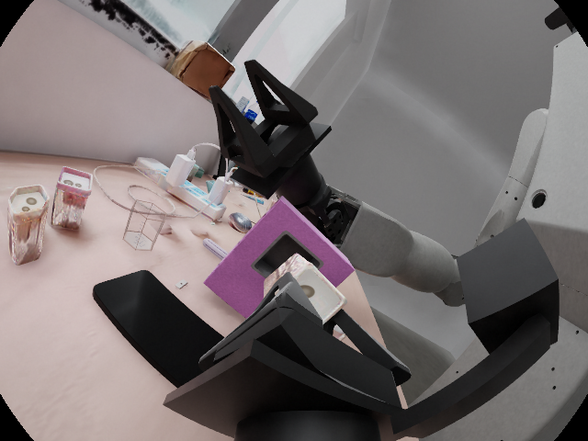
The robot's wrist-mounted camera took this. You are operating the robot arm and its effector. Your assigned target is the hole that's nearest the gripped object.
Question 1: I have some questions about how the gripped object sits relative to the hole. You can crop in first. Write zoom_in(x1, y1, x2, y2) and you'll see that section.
zoom_in(210, 200, 340, 330)
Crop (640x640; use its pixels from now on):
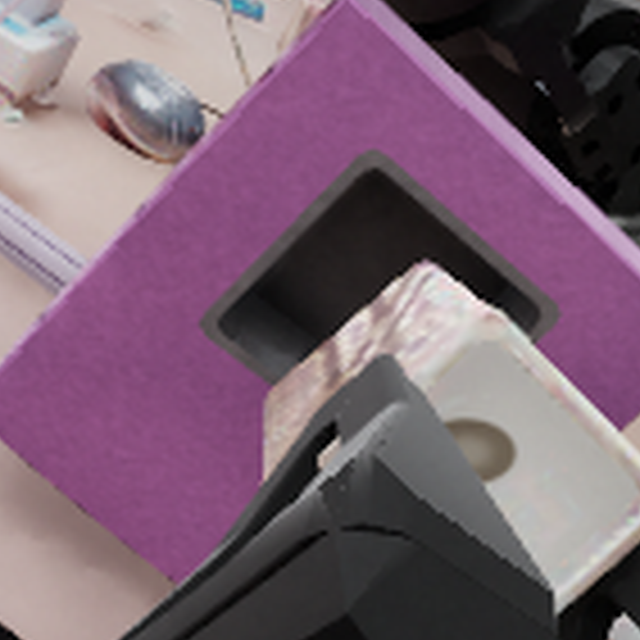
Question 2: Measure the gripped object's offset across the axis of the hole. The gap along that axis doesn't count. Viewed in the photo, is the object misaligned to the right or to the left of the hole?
Right
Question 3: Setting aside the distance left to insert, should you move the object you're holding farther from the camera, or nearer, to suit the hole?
Nearer
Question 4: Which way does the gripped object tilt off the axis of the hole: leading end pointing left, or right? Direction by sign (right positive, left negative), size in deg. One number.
-9.5
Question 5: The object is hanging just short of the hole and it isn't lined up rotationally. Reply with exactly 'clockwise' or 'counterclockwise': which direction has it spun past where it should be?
clockwise
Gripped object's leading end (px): (414, 398)
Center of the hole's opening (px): (379, 321)
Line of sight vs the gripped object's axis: 21.8 deg
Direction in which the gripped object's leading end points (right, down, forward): [-0.18, -0.08, 0.98]
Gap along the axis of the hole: 26.3 mm
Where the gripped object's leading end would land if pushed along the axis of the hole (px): (412, 340)
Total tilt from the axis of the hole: 11.2 deg
